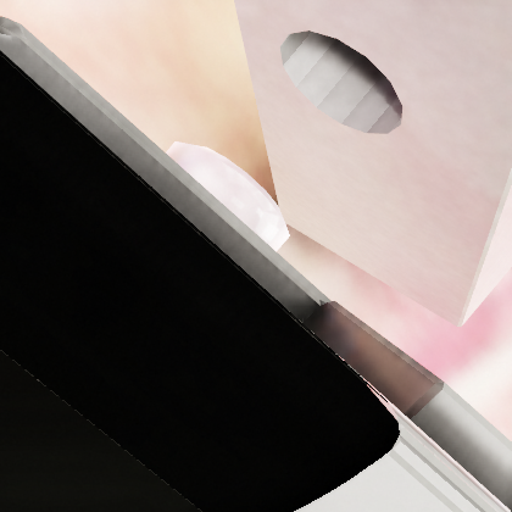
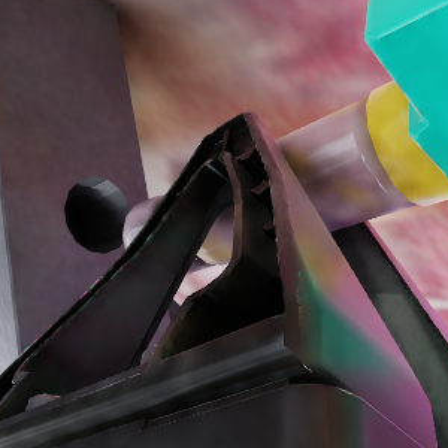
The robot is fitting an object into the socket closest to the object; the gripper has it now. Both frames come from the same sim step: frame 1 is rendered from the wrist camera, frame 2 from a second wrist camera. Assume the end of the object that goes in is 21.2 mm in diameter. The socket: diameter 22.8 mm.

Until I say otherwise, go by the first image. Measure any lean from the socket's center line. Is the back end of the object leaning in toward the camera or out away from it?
away
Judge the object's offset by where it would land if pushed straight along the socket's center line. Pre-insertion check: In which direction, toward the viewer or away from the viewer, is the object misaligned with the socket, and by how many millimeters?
Toward the viewer, 12.9 mm
